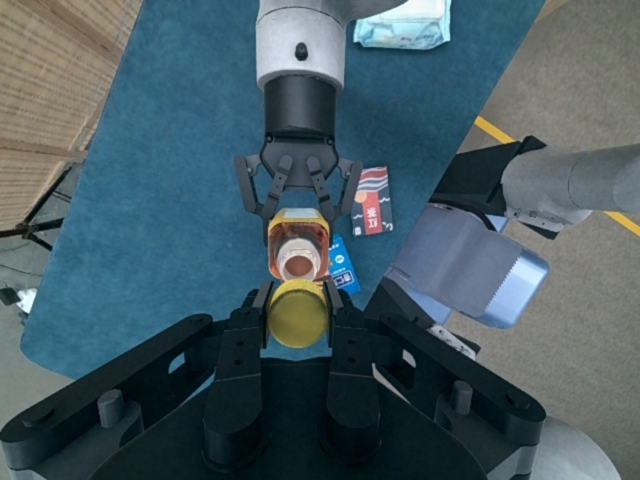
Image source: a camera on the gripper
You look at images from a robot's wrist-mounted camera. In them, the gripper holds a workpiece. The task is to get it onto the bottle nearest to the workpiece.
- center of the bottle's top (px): [298, 270]
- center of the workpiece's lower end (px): [298, 304]
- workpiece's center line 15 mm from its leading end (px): [298, 315]
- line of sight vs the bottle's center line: 18 degrees
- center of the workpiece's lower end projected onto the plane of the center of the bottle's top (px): [298, 283]
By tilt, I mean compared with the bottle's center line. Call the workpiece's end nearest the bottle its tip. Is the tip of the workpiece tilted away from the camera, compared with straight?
Yes
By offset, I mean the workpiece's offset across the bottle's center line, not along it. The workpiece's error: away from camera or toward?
Away from the camera.
